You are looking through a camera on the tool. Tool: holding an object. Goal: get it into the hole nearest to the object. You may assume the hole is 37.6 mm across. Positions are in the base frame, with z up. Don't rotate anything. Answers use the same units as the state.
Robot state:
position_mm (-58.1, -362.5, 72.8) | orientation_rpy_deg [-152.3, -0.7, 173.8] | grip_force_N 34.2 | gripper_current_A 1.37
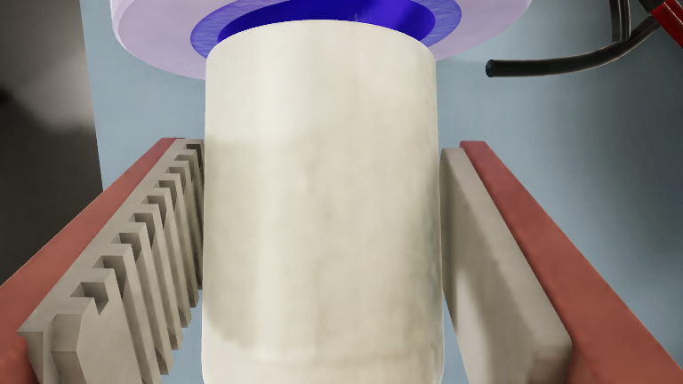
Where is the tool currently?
(-58.1, -362.5, 72.8)
